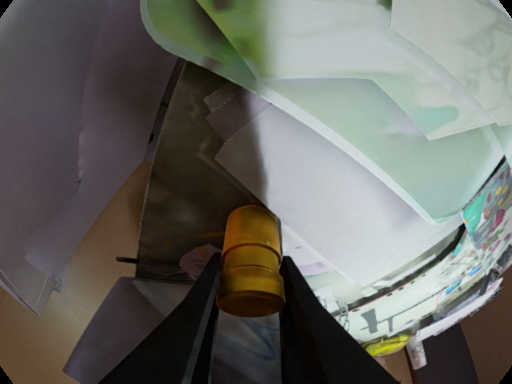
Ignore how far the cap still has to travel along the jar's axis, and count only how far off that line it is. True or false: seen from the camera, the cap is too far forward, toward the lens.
False
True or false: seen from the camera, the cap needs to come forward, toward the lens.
True
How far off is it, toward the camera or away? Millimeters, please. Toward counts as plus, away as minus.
-2.2 mm
